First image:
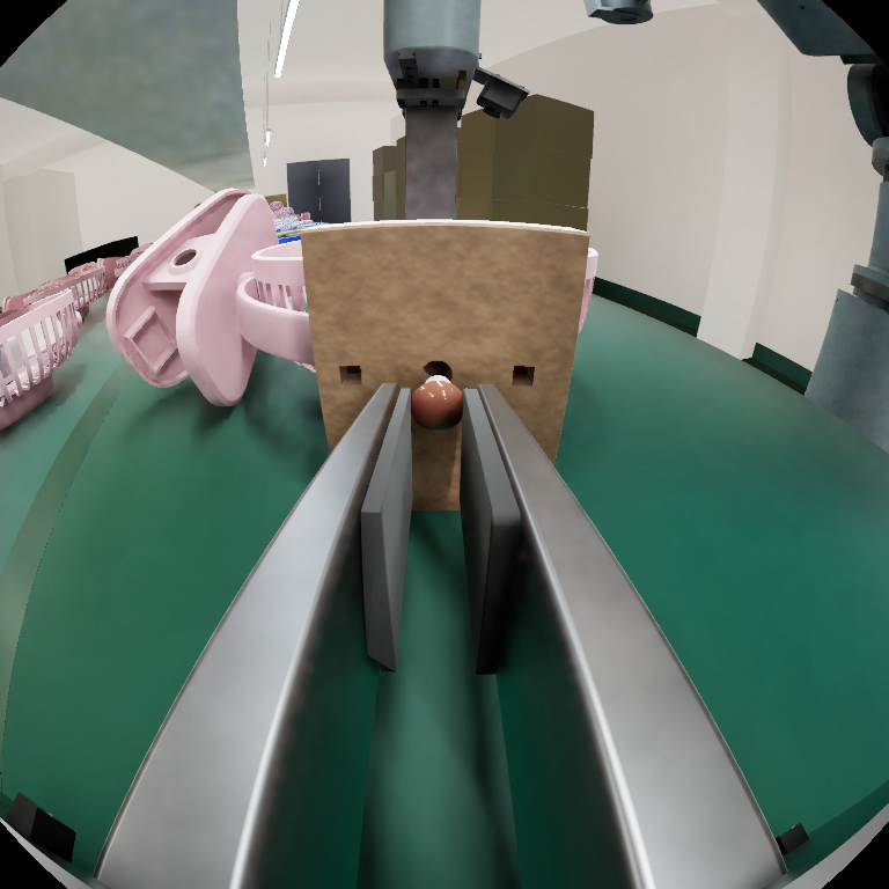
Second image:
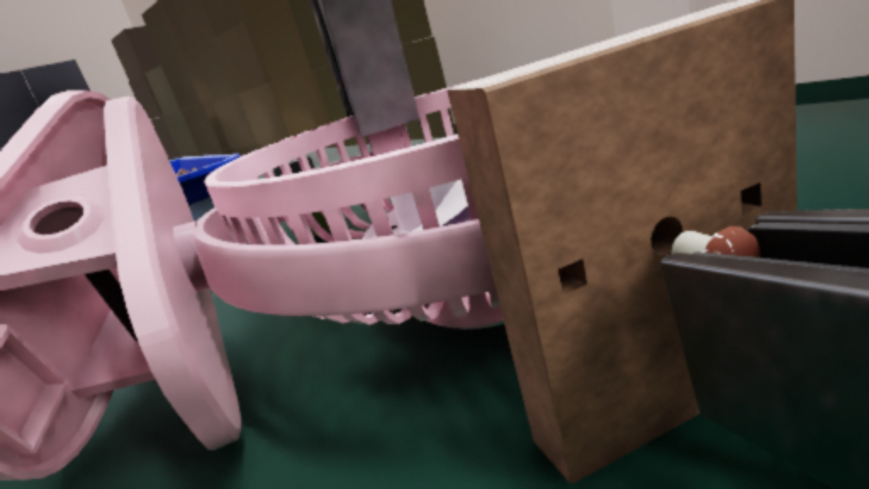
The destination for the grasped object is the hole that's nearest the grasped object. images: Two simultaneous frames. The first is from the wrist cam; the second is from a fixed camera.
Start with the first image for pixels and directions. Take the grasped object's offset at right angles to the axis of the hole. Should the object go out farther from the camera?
No
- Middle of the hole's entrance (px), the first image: [436, 374]
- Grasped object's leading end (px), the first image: [437, 387]
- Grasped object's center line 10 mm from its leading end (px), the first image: [437, 408]
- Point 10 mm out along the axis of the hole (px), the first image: [436, 393]
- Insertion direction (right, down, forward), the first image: [-0.01, -0.57, 0.82]
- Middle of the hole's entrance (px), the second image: [666, 235]
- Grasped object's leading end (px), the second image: [685, 248]
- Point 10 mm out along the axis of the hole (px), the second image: [708, 249]
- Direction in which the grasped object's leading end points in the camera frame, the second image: [-0.35, -0.25, 0.90]
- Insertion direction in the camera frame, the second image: [-0.34, -0.25, 0.91]
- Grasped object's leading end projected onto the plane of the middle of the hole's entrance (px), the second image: [668, 242]
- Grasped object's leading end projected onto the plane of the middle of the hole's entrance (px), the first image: [438, 380]
